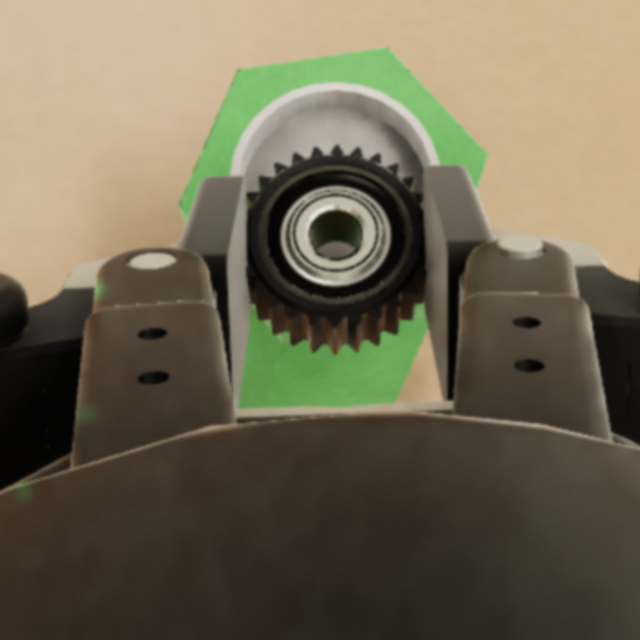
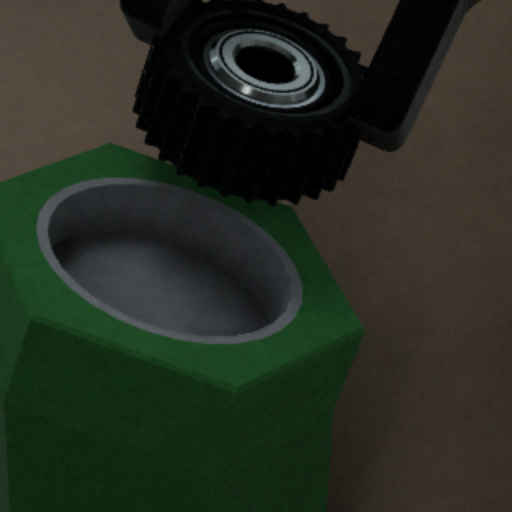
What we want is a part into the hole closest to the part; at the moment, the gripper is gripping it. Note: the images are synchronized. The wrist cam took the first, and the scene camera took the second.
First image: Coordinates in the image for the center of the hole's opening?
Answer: (336, 178)
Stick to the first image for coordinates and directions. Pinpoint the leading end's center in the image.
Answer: (336, 265)
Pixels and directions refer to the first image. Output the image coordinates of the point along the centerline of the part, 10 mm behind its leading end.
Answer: (335, 238)
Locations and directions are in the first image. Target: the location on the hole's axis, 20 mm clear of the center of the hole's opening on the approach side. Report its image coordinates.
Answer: (337, 130)
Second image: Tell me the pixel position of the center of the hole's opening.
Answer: (170, 257)
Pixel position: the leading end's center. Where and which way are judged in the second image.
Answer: (240, 135)
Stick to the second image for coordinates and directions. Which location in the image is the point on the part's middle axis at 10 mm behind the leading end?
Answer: (262, 74)
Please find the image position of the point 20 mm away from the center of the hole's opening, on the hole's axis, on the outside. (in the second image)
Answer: (217, 123)
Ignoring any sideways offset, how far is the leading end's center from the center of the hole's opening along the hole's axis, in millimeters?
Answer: 10 mm
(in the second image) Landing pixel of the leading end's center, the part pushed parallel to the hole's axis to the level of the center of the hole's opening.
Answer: (218, 198)
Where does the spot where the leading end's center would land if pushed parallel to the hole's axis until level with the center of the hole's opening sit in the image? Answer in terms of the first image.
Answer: (335, 283)
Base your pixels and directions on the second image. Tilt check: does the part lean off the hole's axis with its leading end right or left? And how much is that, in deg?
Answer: 0 deg
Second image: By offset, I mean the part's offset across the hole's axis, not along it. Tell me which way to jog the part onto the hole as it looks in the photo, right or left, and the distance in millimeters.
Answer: Left, 3 millimeters
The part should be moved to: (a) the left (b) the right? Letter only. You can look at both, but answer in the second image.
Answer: a
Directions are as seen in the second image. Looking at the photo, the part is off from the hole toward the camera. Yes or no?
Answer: No
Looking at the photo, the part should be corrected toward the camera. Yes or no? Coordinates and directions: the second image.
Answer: Yes
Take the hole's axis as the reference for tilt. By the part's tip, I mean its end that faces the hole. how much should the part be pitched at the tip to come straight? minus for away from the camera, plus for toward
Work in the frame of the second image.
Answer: +7°
